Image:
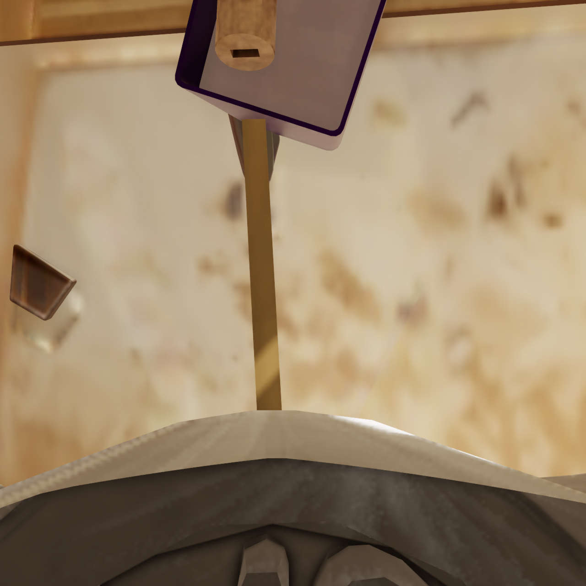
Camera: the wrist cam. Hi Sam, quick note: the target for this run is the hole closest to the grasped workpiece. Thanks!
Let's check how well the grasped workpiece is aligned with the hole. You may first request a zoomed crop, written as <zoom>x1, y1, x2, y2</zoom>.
<zoom>140, 10, 340, 210</zoom>
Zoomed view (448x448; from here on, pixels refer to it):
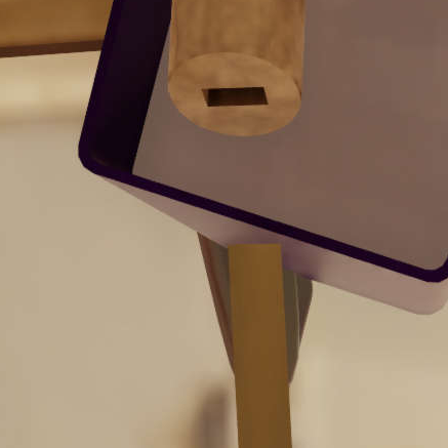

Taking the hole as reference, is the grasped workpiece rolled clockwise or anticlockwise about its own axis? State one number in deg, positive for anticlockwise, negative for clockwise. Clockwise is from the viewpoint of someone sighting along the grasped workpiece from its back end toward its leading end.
-10

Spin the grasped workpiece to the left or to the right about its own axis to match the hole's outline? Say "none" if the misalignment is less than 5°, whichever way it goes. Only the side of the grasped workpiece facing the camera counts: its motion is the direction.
left

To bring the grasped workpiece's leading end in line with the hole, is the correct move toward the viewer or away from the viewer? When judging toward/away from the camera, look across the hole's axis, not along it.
toward

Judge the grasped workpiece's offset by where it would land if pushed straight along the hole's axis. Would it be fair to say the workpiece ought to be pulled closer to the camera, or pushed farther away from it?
pulled

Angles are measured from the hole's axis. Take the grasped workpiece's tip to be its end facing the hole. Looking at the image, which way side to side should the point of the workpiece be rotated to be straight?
Right

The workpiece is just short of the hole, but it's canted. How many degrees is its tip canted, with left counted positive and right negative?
+5°

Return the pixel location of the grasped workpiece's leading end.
(254, 248)

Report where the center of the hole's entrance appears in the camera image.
(235, 96)

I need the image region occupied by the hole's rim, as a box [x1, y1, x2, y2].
[201, 86, 268, 106]

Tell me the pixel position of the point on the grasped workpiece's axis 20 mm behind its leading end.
(260, 361)

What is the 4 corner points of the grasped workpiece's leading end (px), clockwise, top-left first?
(227, 244), (280, 243), (280, 251), (228, 252)

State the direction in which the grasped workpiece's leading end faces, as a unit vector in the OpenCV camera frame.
[-0.06, -0.99, 0.08]

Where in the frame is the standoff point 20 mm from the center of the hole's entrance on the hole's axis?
(230, 207)

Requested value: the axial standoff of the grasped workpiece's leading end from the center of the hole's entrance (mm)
25.9

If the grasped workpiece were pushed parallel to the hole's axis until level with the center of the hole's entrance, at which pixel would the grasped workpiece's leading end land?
(260, 106)
